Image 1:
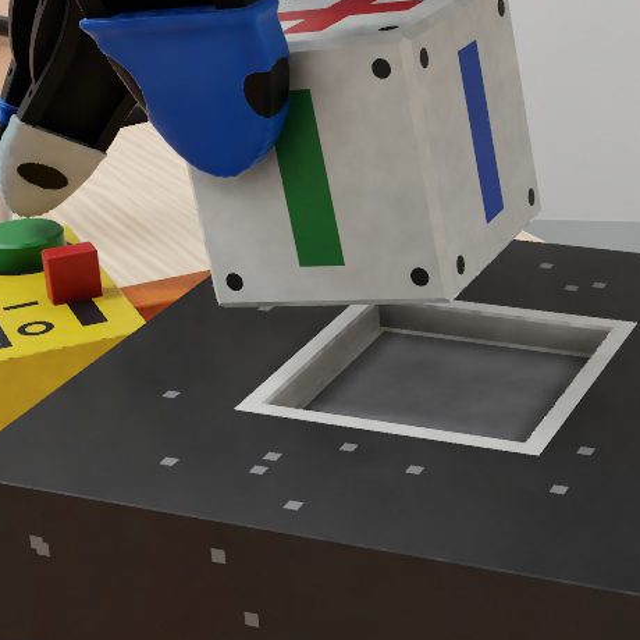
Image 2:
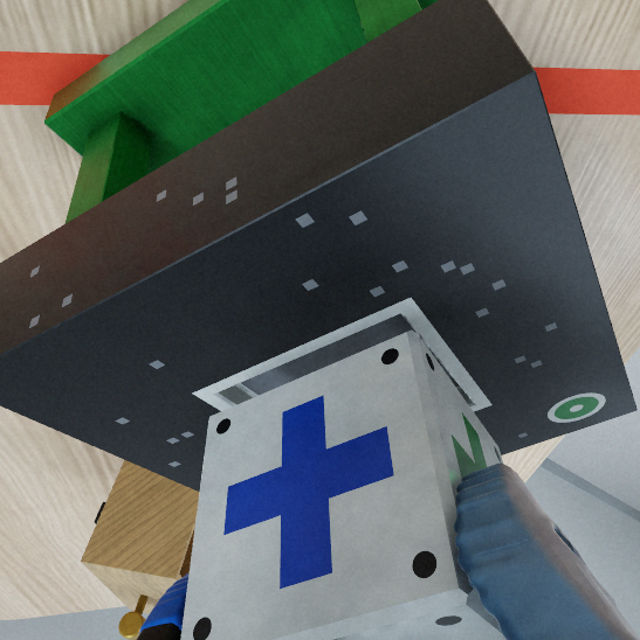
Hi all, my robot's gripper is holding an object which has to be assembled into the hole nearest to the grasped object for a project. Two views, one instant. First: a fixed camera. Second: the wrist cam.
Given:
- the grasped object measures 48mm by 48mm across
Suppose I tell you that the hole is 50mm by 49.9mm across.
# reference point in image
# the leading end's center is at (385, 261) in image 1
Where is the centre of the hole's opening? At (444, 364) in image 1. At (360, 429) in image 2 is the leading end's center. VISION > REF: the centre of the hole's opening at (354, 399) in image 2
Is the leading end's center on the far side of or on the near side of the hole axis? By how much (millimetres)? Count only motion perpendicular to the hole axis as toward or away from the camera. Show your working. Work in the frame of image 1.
Image 1: leading end at (385, 261), hole at (444, 364)
Image 2: leading end at (360, 429), hole at (354, 399)
Let g be the gap along the axis, d the offset away from image 1's camera, and s the offset to the right in image 1
s ≈ -10.2 mm
In image 1 it looks 20.0 mm out along the axis: 0.91 g + 0.42 d + 0.01 s = 20.0
In image 2 it looks 6.7 mm out along the axis: 0.87 g - 0.37 d + 0.34 s = 6.7
Solving: g = 16.7 mm, d = 11.7 mm
So: 11.7 mm to the far side
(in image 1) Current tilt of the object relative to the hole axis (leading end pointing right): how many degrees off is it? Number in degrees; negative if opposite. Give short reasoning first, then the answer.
Leading end at (385, 261)
30 mm back along its center line: (356, 108)
If it were straight, that would be at (376, 108)
The difference has a component of 20.7 px left
At about 5.47 px/mm, that's 20.7 / 5.47 = 3.8 mm
Its rear end leans asin(3.8 / 30) = 7° that way, so its leading end points right
So: +7
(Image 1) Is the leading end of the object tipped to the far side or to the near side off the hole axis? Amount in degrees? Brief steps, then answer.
Leading end at (385, 261)
30 mm back along its center line: (356, 108)
If it were straight, that would be at (376, 108)
The difference has a component of 3.0 px to the far side
At about 1.59 px/mm, that's 3.0 / 1.59 = 1.9 mm
Its rear end leans asin(1.9 / 30) = 4° that way, so its leading end points to the near side
So: 4 degrees to the near side
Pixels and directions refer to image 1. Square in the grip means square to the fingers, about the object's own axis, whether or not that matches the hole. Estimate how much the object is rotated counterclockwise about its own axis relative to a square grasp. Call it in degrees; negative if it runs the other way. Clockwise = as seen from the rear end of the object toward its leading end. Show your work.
Across its leading end, its midline runs from (274, 264) to (502, 257)
Square in the fingers, that would run from (273, 265) to (503, 256)
So it's rolled about 1° clockwise
So: -1
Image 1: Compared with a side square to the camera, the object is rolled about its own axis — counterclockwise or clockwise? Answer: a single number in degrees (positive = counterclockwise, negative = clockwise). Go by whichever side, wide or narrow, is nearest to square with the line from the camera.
-27
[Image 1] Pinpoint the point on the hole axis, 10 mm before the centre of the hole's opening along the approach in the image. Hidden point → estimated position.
(442, 315)
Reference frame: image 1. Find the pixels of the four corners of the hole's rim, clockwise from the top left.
(264, 402), (377, 299), (611, 328), (524, 441)
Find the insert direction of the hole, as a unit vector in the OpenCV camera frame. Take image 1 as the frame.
[0.03, 0.92, 0.40]
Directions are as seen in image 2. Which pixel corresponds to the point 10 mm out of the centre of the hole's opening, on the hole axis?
(359, 434)
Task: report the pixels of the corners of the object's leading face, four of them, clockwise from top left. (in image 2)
(204, 413), (412, 322), (499, 444), (323, 505)
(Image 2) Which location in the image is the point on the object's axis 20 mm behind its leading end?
(369, 515)
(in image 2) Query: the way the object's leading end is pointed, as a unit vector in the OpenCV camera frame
[-0.06, -0.68, 0.73]
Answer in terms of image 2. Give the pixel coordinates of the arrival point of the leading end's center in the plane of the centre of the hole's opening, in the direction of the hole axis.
(350, 367)
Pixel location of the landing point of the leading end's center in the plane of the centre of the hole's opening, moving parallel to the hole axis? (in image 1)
(390, 341)
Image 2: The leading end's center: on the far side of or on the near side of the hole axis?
near side
